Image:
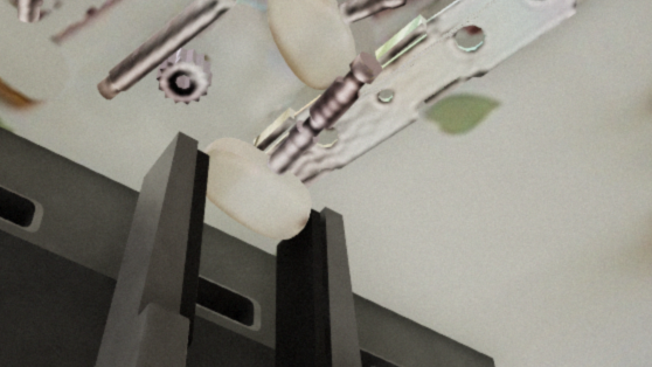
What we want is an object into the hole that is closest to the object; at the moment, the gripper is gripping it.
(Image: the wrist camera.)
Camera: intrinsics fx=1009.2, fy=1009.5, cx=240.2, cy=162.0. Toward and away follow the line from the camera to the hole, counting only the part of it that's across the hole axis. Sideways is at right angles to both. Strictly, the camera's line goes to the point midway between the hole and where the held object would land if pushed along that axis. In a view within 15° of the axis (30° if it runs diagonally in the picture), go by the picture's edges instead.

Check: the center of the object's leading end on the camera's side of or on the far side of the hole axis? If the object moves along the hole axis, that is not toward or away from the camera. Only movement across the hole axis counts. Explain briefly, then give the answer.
Leading end at (233, 211), hole at (202, 291)
Gap along the axis ≈ 22.3 mm
Pushed straight in, it lands at (177, 282)
Its miss has a component of 8.5 px towards the camera
Scale that way ≈ 3.11 px/mm
Offset = 8.5 / 3.11 = 2.7 mm
Final answer: Camera's side

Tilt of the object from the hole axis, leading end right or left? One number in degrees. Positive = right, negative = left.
-3

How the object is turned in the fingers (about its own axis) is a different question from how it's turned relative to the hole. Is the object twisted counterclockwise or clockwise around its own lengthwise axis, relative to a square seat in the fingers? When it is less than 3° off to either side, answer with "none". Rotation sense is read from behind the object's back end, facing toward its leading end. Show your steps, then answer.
Across its leading end, its midline runs from (197, 186) to (269, 236)
Square in the fingers, that would run from (195, 191) to (270, 230)
So it's rolled about 12° clockwise
Final answer: Clockwise

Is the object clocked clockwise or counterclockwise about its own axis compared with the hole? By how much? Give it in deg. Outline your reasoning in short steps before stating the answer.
Across its leading end, its midline runs from (197, 186) to (269, 236)
Matched to the hole, that would run from (195, 191) to (270, 231)
So it's rolled about 12° clockwise
Final answer: 12° clockwise

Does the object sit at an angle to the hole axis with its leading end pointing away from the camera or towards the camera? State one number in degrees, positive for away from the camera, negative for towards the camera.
0

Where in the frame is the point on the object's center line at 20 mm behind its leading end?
(294, 144)

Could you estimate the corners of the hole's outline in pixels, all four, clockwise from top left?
(150, 254), (254, 301), (253, 328), (146, 281)

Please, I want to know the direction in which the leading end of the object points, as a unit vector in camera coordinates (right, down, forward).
[-0.56, 0.64, 0.53]

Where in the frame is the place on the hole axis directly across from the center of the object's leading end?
(259, 222)
